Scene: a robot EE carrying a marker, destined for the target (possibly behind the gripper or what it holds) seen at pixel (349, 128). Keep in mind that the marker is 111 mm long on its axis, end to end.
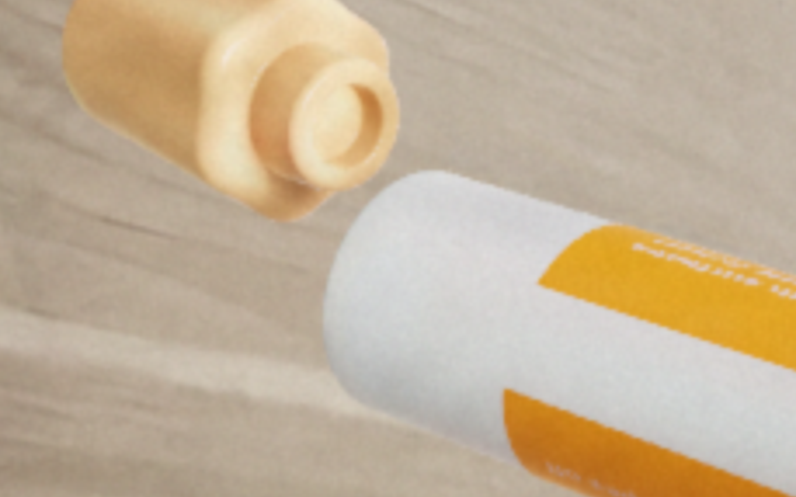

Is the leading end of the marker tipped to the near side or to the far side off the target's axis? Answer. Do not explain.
near side

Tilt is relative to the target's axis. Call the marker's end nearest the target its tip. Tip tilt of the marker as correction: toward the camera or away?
As correction, the tip should be tilted 4° away from the camera.

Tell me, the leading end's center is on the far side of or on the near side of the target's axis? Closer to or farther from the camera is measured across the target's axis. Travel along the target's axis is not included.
near side

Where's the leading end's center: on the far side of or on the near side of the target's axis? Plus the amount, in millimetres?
near side, 4.0 mm

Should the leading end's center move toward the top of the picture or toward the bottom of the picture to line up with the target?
up

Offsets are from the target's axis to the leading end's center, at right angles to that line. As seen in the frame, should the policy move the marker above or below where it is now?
Above

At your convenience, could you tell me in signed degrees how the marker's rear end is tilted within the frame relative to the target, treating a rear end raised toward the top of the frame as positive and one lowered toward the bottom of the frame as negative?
+4°

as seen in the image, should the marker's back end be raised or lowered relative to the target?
it should be lowered.
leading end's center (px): (411, 290)
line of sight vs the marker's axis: 49 deg
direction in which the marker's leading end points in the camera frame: [-0.81, -0.27, 0.52]
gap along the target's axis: 17.1 mm
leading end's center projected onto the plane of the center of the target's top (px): (265, 221)
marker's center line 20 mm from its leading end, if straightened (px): (614, 387)
